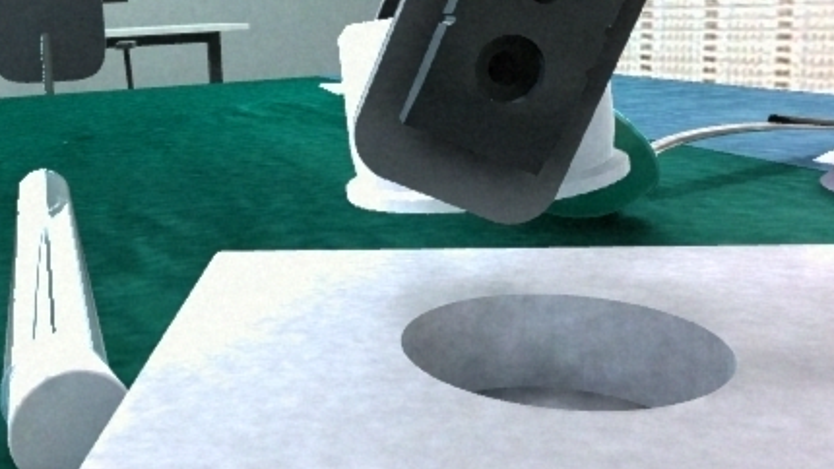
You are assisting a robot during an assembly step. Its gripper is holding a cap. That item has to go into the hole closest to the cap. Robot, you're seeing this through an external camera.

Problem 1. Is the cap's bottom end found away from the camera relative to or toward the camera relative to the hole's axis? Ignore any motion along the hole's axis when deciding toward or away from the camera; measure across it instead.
Away
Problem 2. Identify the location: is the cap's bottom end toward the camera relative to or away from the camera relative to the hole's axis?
Away
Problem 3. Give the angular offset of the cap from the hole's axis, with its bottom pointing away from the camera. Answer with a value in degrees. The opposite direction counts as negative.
0
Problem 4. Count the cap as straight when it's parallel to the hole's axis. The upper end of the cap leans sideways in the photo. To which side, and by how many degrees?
Left, 6°
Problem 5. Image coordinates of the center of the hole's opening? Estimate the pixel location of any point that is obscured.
(559, 342)
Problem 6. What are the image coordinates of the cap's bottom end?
(483, 180)
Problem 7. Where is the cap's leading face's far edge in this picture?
(487, 157)
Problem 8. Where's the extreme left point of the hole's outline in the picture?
(401, 333)
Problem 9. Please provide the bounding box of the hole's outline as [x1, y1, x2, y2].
[401, 293, 735, 411]
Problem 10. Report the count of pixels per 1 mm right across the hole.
9.2
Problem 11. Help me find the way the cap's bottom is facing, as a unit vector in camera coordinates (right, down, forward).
[0.15, 0.98, 0.15]
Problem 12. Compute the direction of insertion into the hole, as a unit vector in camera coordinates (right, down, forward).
[0.05, 0.98, 0.18]
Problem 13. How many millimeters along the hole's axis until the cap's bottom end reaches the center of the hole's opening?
16.2 mm
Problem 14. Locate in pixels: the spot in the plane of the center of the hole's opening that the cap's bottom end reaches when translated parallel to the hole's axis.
(483, 301)
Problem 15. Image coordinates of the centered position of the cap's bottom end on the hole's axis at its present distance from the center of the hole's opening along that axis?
(561, 204)
